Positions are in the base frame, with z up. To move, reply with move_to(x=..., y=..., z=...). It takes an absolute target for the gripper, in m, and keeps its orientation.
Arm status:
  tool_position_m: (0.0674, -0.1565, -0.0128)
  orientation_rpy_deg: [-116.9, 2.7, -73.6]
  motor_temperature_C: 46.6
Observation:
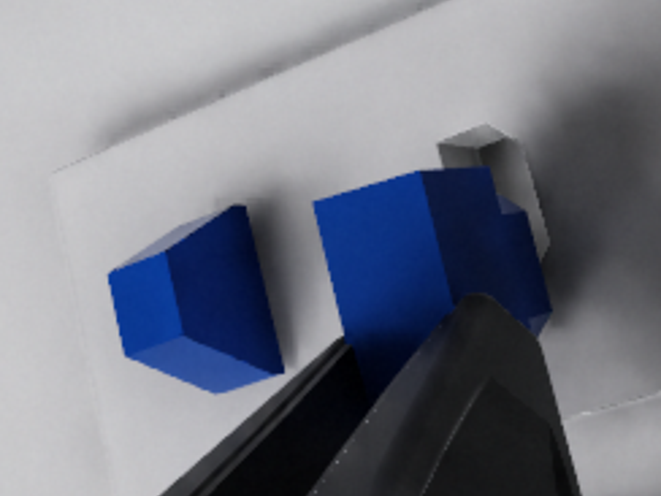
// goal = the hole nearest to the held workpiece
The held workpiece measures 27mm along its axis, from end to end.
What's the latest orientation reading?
[-116.9, 2.7, -73.6]
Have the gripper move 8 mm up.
move_to(x=0.0674, y=-0.1565, z=-0.0048)
